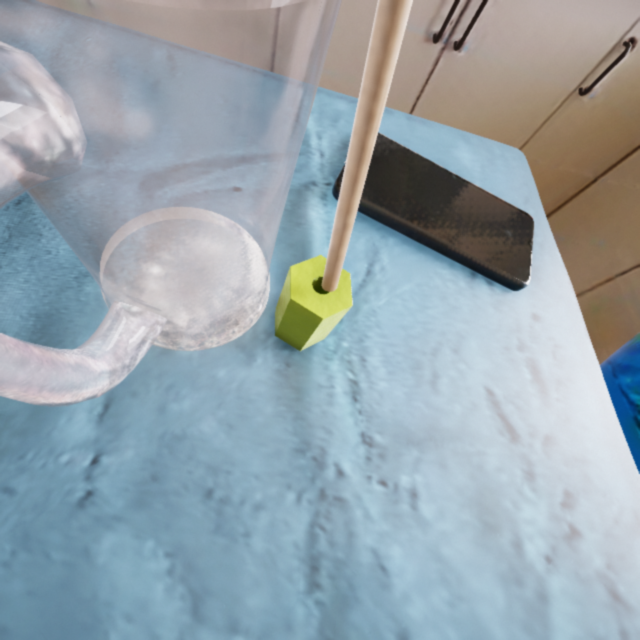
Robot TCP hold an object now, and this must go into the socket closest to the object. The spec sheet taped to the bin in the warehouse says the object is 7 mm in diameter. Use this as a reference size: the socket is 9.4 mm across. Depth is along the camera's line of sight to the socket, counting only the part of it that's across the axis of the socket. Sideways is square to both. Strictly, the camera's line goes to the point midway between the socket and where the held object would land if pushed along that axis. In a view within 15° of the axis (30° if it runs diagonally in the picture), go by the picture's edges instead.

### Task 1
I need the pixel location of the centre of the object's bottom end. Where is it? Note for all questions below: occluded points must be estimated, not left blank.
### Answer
x=329, y=286
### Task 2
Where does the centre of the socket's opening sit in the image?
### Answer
x=321, y=285
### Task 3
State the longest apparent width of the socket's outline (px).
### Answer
20
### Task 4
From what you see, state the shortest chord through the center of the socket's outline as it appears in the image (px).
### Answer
17
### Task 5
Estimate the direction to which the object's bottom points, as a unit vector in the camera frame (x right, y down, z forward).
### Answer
[-0.12, 0.53, 0.84]
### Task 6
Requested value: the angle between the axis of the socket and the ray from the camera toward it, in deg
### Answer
33
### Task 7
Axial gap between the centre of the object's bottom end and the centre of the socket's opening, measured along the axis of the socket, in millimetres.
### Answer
6.9 mm
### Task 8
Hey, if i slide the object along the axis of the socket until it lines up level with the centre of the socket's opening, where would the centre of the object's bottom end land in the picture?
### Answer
x=324, y=293
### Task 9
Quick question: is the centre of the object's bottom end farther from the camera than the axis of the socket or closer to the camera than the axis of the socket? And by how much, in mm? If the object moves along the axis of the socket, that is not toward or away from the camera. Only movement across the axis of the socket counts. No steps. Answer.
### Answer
3.0 mm closer
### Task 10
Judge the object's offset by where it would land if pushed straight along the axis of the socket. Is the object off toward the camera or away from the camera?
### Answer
toward the camera
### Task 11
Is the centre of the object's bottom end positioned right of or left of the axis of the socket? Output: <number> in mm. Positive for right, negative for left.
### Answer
3.0
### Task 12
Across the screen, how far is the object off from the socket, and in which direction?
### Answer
3.0 mm to the right
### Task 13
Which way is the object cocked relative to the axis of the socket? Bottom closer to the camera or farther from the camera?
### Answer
closer
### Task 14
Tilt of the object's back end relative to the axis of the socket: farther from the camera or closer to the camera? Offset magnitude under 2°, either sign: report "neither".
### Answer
farther
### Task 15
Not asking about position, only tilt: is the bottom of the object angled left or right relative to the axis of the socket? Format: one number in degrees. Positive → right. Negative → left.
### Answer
12
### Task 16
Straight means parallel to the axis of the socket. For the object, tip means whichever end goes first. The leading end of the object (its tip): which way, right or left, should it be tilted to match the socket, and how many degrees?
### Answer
Left, 12°
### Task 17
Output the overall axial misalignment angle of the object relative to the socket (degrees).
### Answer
12
